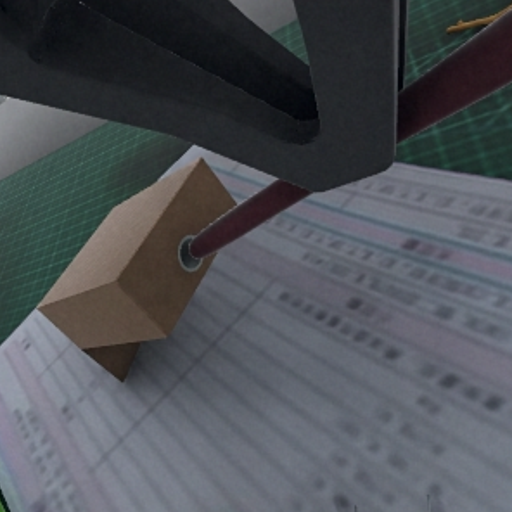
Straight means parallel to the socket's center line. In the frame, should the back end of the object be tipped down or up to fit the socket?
down
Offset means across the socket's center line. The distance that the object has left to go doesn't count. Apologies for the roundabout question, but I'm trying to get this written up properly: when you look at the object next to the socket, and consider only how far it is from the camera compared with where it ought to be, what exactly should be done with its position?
Move it farther from the camera
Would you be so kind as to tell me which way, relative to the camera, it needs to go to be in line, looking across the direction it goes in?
Away from the camera
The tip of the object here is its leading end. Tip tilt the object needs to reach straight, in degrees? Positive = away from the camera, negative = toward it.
-8.3°
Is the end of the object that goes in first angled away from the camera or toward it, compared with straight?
away
